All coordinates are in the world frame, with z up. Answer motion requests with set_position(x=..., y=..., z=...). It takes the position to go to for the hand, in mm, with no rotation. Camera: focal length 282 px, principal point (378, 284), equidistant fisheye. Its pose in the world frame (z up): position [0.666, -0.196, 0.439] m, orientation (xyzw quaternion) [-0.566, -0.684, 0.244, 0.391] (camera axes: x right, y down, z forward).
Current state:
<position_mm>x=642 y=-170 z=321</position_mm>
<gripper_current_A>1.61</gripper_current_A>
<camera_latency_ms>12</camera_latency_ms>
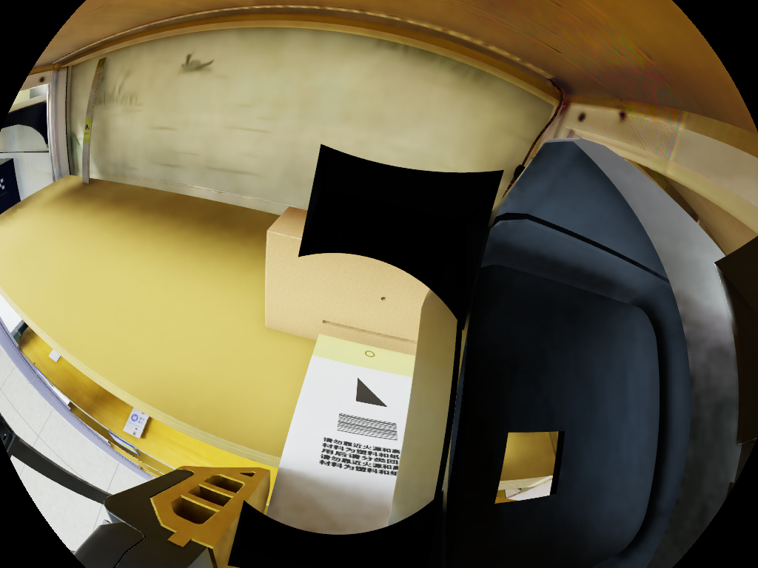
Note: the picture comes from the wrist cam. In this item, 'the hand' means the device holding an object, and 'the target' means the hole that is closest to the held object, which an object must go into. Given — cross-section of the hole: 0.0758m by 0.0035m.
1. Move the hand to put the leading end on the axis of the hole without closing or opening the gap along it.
set_position(x=642, y=-170, z=318)
